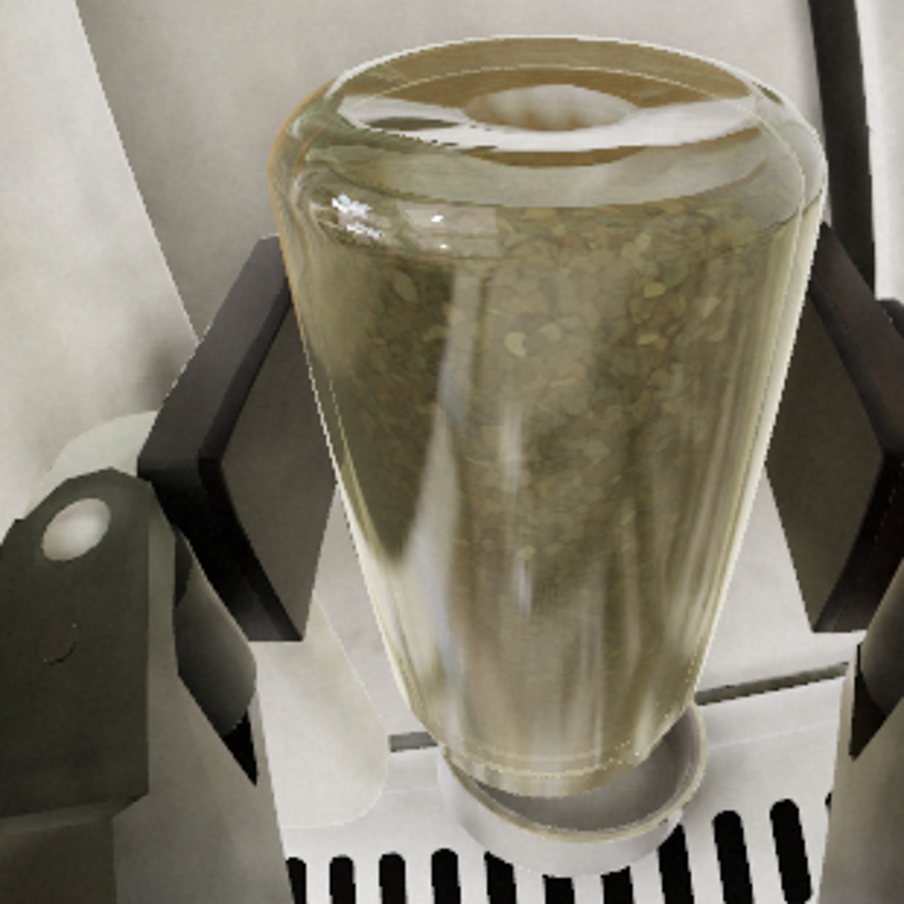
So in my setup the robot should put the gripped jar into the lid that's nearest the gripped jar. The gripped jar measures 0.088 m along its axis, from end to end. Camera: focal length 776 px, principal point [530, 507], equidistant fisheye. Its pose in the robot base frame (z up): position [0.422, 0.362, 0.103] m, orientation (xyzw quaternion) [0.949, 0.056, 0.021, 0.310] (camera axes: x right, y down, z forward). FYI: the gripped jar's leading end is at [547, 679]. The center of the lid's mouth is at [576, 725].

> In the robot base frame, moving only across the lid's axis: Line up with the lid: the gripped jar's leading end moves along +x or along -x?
+x
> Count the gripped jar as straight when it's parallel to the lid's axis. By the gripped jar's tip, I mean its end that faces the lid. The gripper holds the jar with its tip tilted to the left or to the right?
The tip is tilted to the right.
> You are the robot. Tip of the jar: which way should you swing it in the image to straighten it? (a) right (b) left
b
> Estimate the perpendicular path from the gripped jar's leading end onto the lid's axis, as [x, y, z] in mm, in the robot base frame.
[6.4, 0.0, 0.1]
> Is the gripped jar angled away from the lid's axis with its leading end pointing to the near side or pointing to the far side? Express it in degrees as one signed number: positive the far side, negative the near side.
13
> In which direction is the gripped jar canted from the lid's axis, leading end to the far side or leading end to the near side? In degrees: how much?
Far side, 13°
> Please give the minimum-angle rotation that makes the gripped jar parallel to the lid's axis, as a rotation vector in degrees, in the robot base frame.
[-11, 0, -8]
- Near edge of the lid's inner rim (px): [553, 828]
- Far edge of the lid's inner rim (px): [594, 640]
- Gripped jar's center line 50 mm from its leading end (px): [548, 437]
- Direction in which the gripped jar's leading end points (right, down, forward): [0.01, 0.68, 0.73]
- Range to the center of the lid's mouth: 13.1 cm
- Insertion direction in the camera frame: [-0.12, 0.81, 0.58]
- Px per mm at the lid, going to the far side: 4.6
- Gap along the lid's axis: 11.0 mm
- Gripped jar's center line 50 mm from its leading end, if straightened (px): [604, 390]
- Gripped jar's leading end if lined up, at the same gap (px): [587, 682]
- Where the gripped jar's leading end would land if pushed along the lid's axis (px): [538, 722]
